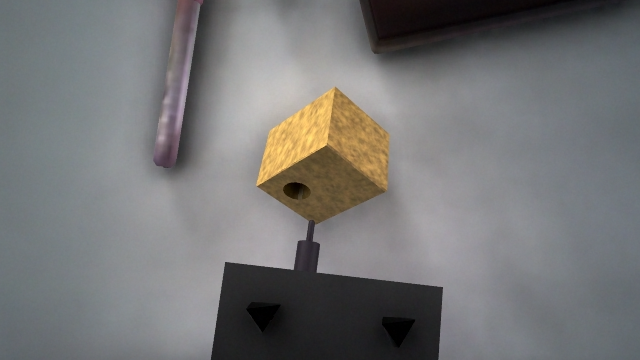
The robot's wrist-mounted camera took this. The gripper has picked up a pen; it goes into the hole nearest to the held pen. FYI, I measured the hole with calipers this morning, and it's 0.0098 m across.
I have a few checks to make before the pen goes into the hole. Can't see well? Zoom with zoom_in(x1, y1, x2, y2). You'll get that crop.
zoom_in(250, 160, 370, 280)
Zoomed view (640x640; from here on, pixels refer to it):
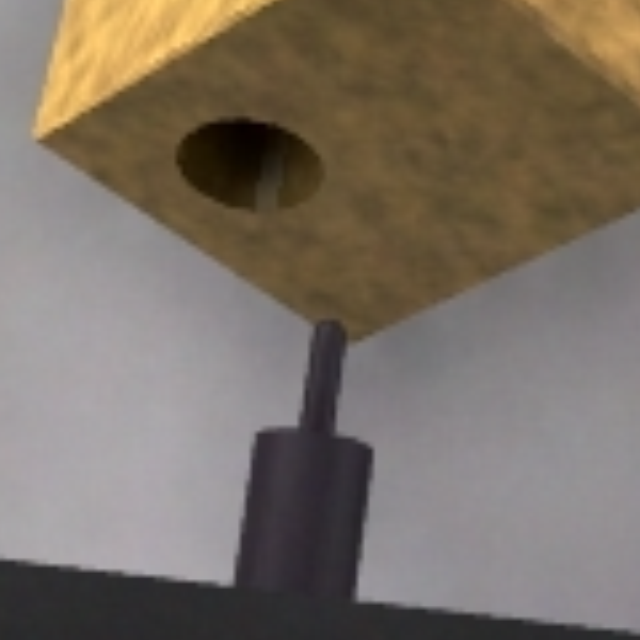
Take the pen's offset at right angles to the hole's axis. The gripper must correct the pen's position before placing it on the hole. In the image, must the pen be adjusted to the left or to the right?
To the left
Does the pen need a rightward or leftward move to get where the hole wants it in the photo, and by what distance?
Leftward, 6.9 mm
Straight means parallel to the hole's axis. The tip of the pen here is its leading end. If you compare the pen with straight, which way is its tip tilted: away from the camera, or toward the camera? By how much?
Toward the camera, 19 degrees
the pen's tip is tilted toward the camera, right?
yes
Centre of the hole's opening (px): [249, 166]
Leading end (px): [331, 318]
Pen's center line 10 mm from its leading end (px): [310, 471]
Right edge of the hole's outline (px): [323, 178]
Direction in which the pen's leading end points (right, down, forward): [0.13, -0.93, 0.35]
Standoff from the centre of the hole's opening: 10.7 mm
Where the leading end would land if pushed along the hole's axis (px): [351, 186]
